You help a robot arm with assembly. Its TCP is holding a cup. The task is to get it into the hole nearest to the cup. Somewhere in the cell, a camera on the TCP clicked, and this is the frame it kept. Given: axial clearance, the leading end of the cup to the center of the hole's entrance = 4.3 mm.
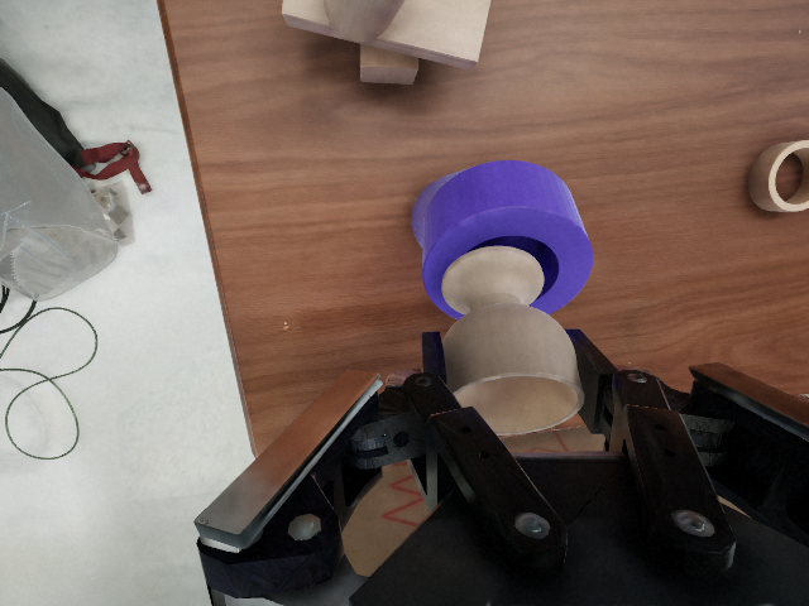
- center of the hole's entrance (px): [505, 275]
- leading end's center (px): [491, 280]
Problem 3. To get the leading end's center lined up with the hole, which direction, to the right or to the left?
right
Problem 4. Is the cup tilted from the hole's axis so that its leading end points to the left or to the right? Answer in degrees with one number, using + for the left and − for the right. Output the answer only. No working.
+0.8
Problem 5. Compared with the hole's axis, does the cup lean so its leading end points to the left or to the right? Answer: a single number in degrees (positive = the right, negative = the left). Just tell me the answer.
-0.8
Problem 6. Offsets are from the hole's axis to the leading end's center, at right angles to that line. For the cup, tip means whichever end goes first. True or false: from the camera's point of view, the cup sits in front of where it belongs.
True
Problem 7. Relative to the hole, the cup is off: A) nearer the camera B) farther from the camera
A
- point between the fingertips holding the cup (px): [497, 350]
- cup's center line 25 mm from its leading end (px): [498, 329]
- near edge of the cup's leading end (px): [484, 245]
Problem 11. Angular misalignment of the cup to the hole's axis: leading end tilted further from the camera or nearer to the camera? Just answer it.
nearer
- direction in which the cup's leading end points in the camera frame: [0.01, -0.77, 0.63]
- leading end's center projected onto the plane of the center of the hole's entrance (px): [490, 273]
